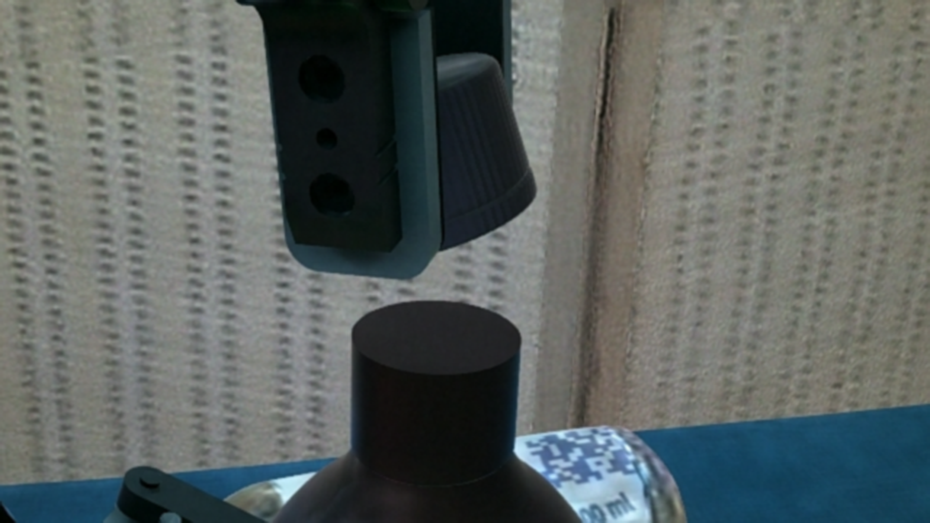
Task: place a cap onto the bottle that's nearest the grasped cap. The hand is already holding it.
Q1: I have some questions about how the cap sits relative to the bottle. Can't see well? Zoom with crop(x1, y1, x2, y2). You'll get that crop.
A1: crop(230, 60, 590, 420)
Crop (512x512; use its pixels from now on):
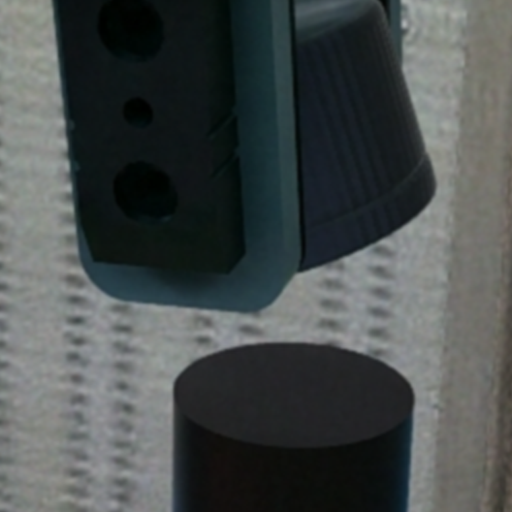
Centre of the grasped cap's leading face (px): (296, 230)
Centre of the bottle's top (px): (294, 390)
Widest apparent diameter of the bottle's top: 241 px
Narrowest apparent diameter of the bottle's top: 106 px
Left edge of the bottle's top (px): (172, 384)
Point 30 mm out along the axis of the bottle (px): (307, 142)
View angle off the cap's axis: 72.9°
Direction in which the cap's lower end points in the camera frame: [0.28, 0.90, 0.33]
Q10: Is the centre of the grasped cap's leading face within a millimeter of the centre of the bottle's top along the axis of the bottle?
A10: No
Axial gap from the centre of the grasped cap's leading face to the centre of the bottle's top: 19.8 mm
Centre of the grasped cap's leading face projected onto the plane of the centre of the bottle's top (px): (288, 390)
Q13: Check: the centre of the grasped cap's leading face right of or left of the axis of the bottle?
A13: Left
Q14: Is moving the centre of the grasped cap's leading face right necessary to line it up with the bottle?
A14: Yes
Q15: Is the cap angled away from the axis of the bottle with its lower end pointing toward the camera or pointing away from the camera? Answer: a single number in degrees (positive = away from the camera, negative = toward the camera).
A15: -2.7
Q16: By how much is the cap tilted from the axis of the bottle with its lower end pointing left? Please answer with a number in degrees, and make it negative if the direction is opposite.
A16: -19.3
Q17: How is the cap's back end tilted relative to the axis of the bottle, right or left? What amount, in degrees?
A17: Left, 19.3°
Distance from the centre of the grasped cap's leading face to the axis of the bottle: 0.7 mm
